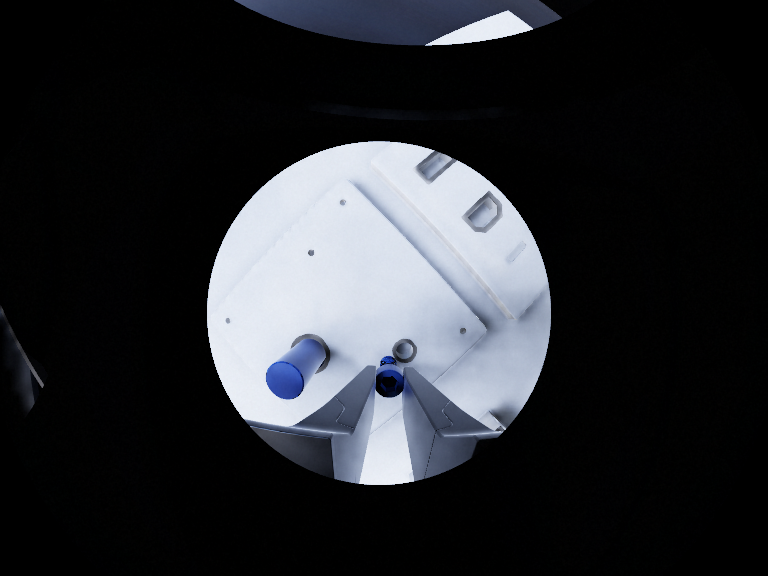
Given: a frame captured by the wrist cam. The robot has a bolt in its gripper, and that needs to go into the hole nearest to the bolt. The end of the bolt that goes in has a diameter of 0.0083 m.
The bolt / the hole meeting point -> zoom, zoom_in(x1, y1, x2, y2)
zoom_in(340, 310, 440, 410)
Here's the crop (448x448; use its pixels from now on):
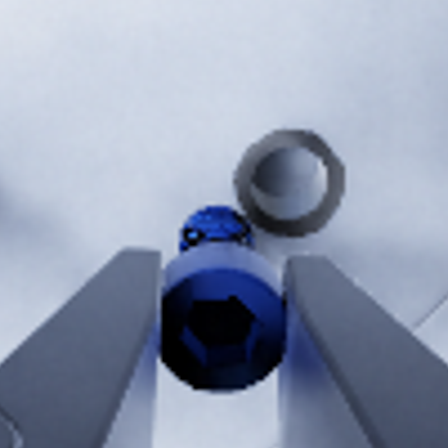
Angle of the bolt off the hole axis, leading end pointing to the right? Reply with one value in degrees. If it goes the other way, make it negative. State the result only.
1
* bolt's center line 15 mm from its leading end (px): [219, 283]
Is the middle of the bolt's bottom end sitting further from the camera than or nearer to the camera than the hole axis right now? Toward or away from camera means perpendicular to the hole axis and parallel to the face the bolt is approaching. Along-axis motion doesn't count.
further
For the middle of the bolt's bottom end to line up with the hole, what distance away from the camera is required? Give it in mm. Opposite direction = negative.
-4.2
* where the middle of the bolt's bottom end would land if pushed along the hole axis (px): [216, 235]
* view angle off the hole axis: 16°
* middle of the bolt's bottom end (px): [216, 238]
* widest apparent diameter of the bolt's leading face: 73 px
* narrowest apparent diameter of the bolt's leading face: 68 px
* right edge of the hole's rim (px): [328, 175]
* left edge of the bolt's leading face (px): [180, 245]
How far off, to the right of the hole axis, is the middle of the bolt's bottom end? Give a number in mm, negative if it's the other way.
-9.5
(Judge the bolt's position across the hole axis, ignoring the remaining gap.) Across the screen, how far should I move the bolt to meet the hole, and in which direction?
9.5 mm to the right
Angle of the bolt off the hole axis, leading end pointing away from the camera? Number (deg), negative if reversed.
0
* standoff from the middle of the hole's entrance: 1.1 mm
